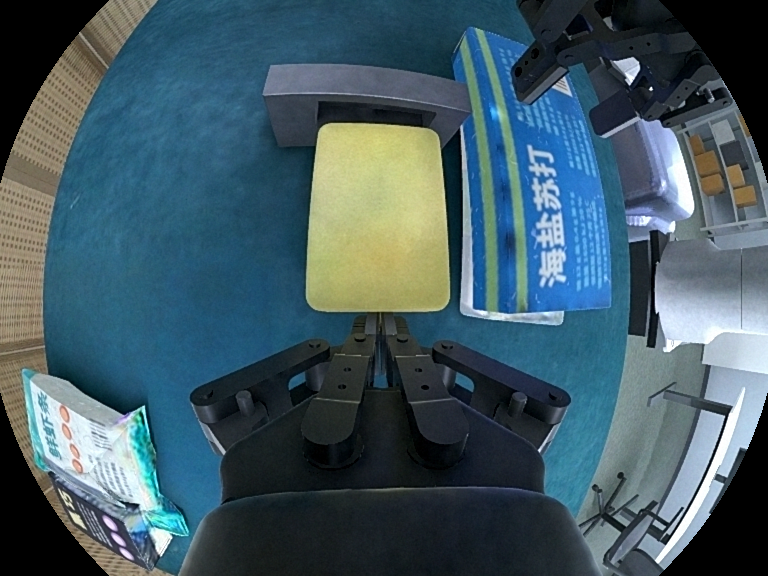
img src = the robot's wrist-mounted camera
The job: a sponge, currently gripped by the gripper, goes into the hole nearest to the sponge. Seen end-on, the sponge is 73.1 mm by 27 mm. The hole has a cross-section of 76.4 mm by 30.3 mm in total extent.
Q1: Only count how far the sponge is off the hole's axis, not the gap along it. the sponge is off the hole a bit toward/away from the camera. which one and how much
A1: away, 2.9 mm
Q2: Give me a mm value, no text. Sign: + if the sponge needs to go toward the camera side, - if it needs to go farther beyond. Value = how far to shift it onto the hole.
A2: 2.9
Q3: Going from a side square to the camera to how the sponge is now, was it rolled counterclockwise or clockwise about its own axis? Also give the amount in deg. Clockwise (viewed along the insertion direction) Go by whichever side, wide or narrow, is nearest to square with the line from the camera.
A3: Clockwise, 5 degrees
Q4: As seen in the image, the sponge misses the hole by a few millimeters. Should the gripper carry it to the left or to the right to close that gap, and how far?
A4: To the left, 2.5 mm
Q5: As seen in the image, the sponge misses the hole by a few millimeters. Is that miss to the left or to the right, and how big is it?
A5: To the right, 2.5 mm
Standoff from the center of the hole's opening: 12.7 mm
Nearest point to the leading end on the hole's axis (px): (374, 133)
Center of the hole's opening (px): (374, 117)
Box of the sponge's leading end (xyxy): [324, 121, 433, 150]
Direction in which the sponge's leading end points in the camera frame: [0.00, -0.99, 0.10]
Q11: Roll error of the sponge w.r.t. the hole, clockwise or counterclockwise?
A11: Counterclockwise
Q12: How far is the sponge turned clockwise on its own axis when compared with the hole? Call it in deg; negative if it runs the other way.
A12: -5
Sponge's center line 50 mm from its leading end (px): (377, 204)
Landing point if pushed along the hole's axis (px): (378, 120)
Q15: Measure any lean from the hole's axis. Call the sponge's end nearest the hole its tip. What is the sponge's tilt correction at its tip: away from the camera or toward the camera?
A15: The tip needs 5° toward the camera.
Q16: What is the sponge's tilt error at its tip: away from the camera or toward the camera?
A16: The tip is off by 5° away from the camera.
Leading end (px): (378, 135)
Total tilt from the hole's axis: 5 degrees
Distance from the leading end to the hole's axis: 3.9 mm
